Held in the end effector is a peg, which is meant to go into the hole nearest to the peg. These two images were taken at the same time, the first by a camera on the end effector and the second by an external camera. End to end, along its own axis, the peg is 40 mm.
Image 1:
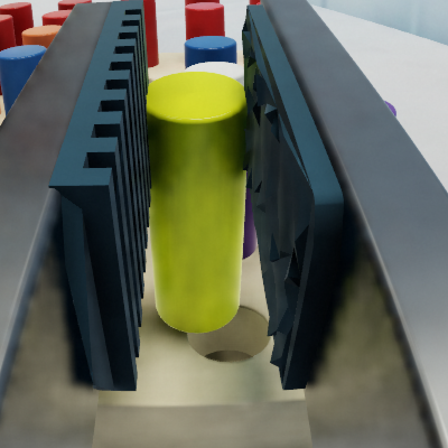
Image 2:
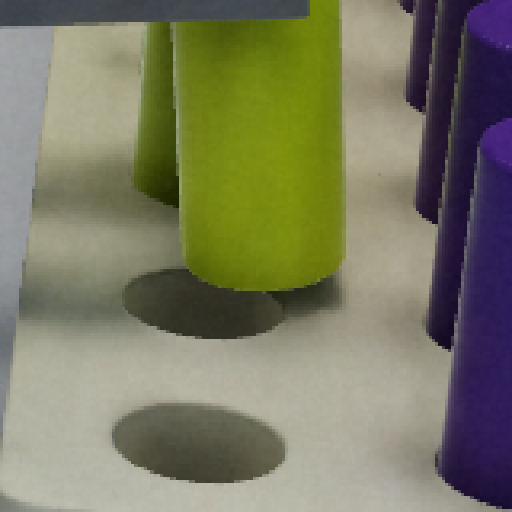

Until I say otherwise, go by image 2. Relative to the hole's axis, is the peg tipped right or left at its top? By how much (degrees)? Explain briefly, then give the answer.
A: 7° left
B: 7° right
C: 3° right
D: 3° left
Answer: Leading end at (265, 259)
20 mm back along its center line: (257, 46)
If it were straight, that would be at (287, 47)
The difference has a component of 30.3 px left
At about 11.75 px/mm, that's 30.3 / 11.75 = 2.6 mm
Its top leans asin(2.6 / 20) = 7° that way, so its leading end points right
Answer: A

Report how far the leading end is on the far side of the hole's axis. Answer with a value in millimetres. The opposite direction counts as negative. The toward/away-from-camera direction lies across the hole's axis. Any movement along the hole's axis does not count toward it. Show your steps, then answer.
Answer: Image 2: leading end at (265, 259), hole at (204, 302)
Image 1: leading end at (197, 302), hole at (229, 331)
Let g be the gap along the axis, d the offset away from image 2's camera, and s the offset to the right in image 2
s ≈ 4.9 mm
In image 2 it looks 4.3 mm out along the axis: 0.91 g + 0.42 d = 4.3
In image 1 it looks -5.6 mm across the axis (right is positive): -1.0 d - 0.05 s = -5.6
Solving: g = 2.3 mm, d = 5.4 mm
Answer: 5.4

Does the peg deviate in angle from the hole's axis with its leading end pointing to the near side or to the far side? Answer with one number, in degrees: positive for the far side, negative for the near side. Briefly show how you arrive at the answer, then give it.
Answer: Leading end at (265, 259)
20 mm back along its center line: (257, 46)
If it were straight, that would be at (287, 47)
The difference has a component of 0.9 px to the near side
At about 4.29 px/mm, that's 0.9 / 4.29 = 0.2 mm
Its top leans asin(0.2 / 20) = 1° that way, so its leading end points to the far side
Answer: 1

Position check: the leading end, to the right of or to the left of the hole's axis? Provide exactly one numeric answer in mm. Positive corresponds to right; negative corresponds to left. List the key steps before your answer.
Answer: Leading end at (265, 259), hole at (204, 302)
Gap along the axis ≈ 2.3 mm
Pushed straight in, it lands at (262, 282)
Its miss has a component of 56.2 px right
Scale that way ≈ 11.5 px/mm
Offset = 56.2 / 11.5 = 4.9 mm
Answer: 4.9
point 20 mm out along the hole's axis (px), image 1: (231, 233)
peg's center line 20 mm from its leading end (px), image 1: (196, 214)
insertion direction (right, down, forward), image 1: [0.06, 0.94, 0.34]
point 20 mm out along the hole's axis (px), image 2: (225, 88)
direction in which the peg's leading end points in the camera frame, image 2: [0.00, 0.89, 0.46]
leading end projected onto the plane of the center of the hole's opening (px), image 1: (197, 312)

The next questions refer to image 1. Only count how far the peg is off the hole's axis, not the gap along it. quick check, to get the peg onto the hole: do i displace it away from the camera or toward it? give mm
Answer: toward the camera, 4.9 mm

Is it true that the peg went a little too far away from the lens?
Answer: Yes
